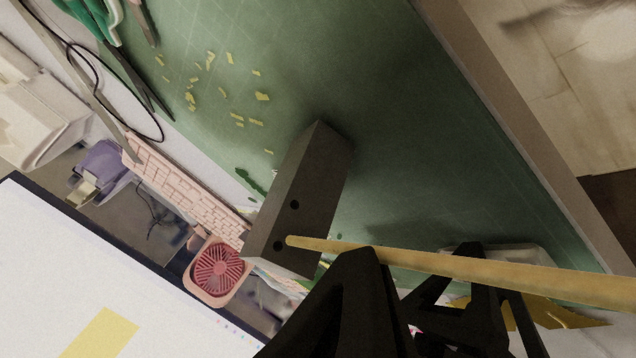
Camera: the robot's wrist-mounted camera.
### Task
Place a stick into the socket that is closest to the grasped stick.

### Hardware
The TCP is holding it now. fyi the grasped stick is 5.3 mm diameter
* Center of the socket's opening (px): (277, 246)
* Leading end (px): (289, 240)
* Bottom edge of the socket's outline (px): (278, 251)
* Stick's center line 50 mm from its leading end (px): (347, 249)
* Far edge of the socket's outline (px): (282, 245)
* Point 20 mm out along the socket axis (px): (294, 244)
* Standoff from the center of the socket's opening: 1.37 cm
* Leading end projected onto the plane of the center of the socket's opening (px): (278, 241)
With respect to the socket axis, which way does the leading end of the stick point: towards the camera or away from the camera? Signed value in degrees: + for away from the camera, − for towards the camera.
2
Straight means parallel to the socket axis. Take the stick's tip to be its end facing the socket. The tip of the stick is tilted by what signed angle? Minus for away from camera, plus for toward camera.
-2°
